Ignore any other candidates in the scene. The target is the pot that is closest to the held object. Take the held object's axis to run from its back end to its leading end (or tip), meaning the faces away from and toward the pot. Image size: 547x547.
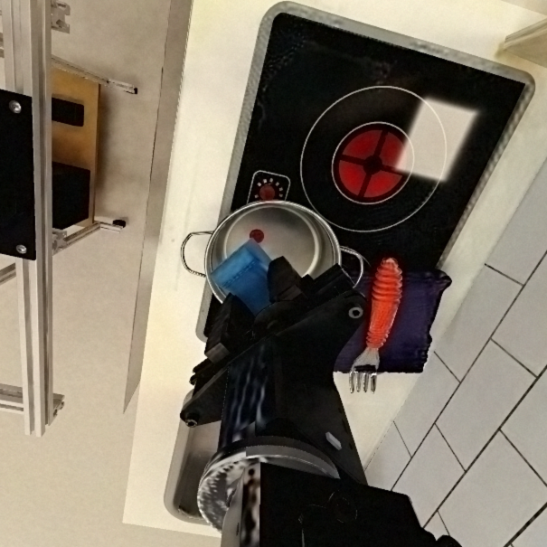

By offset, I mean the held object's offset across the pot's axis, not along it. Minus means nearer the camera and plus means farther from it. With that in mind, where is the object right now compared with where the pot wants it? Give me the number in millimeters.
+5.9 mm
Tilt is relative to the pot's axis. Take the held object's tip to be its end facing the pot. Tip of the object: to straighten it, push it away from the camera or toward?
Toward
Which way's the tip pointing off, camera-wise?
Away from the camera.
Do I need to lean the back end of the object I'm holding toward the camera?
No.
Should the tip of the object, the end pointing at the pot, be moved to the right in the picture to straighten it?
No
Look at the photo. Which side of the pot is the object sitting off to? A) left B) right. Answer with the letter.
A
